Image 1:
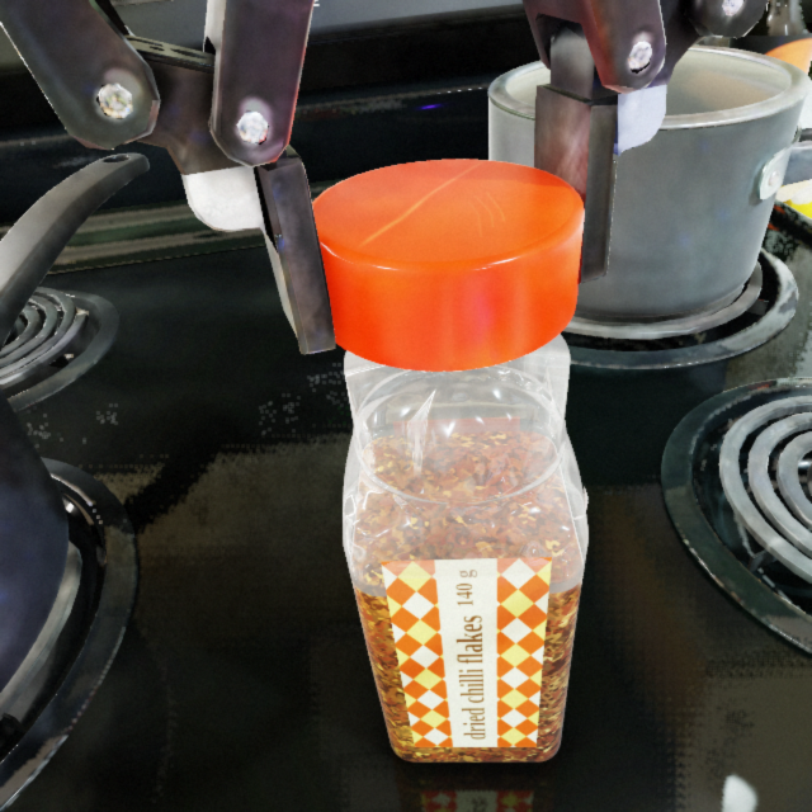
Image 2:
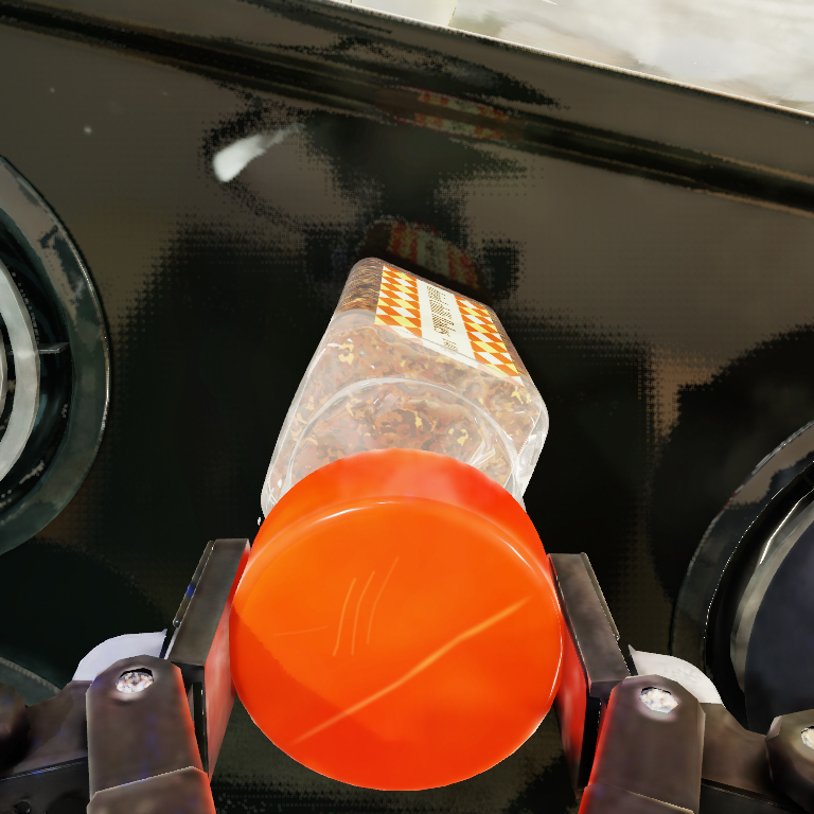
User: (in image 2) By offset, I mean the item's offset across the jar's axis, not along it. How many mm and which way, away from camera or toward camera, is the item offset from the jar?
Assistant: 5.1 mm away from the camera.

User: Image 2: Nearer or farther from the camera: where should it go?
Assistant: nearer

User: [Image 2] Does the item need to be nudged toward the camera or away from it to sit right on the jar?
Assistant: Toward it
